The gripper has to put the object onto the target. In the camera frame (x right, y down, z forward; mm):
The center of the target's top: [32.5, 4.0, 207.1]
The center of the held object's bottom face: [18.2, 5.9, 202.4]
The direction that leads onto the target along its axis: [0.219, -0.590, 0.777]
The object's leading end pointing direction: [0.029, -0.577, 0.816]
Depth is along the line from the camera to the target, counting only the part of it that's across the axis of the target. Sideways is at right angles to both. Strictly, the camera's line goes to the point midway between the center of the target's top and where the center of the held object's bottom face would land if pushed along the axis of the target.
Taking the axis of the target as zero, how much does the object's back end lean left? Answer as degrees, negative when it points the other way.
-11
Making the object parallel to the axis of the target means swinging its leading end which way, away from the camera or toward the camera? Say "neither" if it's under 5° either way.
neither
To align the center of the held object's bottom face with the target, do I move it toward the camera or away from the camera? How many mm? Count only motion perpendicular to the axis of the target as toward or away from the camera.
0.3 mm away
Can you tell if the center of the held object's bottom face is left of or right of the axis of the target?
left
